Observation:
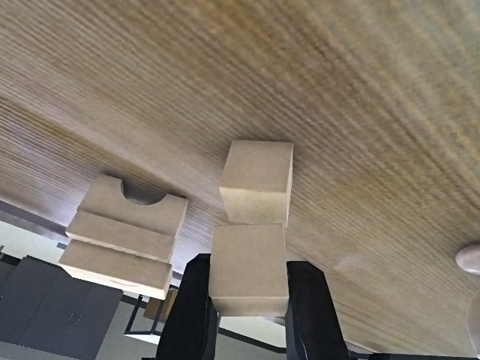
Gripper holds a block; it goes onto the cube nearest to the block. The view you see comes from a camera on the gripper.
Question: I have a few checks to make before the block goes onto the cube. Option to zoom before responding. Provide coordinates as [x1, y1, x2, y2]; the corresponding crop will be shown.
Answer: [160, 180, 330, 350]
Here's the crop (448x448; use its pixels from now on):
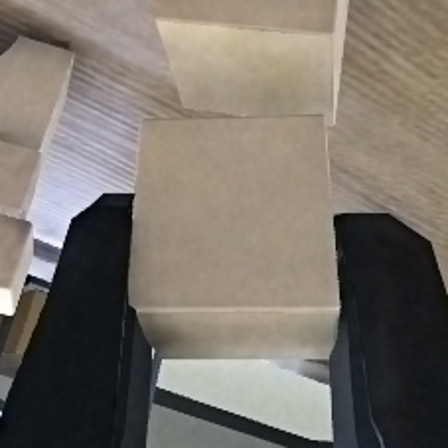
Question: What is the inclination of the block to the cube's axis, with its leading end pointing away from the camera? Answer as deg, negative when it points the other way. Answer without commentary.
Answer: 1
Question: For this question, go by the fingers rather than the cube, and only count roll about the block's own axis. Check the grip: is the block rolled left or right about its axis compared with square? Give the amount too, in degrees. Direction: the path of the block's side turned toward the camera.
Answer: Left, 5 degrees
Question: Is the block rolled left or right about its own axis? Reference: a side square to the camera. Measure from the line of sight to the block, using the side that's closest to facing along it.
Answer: Left
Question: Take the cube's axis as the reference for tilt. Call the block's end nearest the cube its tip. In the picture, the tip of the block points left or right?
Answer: left
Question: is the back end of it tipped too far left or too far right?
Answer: right
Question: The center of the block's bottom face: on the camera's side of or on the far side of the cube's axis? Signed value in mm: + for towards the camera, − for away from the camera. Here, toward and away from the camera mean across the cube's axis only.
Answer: -4.9
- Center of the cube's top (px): (249, 77)
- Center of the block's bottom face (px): (238, 153)
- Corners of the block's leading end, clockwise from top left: (139, 115), (324, 109), (323, 185), (169, 189)
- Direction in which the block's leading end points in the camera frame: [0.03, -0.80, 0.60]
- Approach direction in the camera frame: [0.19, -0.78, 0.59]
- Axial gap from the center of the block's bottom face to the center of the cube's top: 12.3 mm
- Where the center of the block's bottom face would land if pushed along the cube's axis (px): (250, 91)
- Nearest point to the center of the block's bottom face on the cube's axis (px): (237, 140)
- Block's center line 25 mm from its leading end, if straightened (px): (210, 303)
